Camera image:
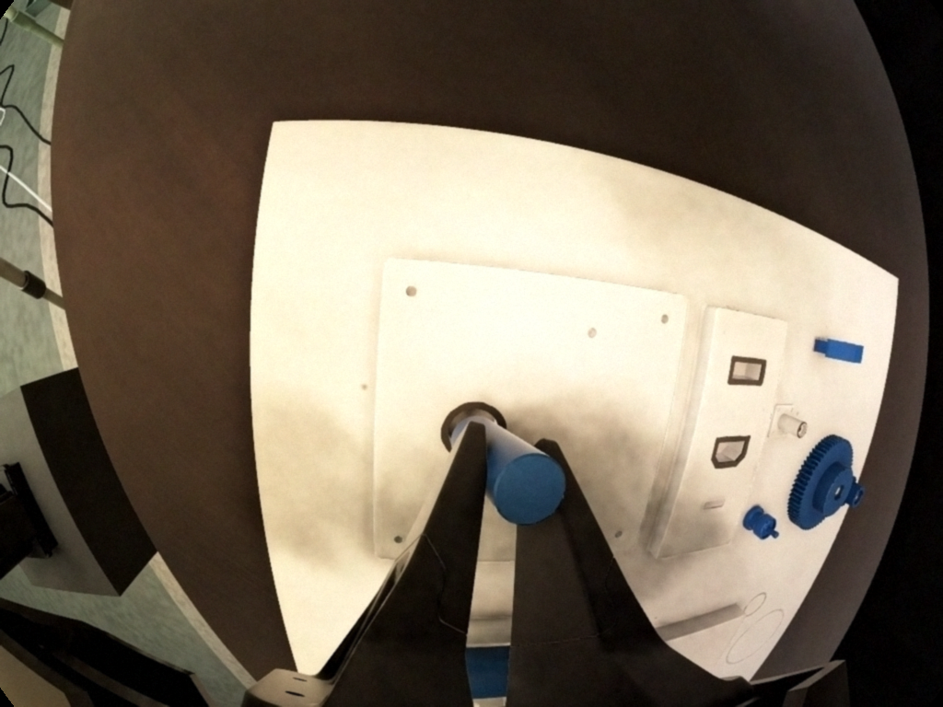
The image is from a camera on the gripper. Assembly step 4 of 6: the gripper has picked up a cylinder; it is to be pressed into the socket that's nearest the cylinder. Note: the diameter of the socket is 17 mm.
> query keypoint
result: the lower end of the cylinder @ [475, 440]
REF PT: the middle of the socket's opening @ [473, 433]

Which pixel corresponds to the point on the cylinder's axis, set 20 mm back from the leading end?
[492, 456]

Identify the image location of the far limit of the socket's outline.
[481, 454]

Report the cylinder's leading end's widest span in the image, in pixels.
50

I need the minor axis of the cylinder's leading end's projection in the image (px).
47

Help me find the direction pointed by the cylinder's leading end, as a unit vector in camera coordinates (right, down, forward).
[-0.23, -0.01, 0.97]

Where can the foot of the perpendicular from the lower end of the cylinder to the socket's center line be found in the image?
[476, 440]

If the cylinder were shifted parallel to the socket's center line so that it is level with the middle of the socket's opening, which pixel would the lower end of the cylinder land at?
[472, 432]

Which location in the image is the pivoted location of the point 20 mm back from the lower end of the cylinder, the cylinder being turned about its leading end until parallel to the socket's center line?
[484, 467]

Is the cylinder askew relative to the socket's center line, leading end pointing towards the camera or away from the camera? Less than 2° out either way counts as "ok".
Away

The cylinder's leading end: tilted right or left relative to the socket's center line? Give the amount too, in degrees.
9° left

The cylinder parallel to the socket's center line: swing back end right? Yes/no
No

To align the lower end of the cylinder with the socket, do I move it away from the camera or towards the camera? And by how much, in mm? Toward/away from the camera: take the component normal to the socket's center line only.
0.1 mm away
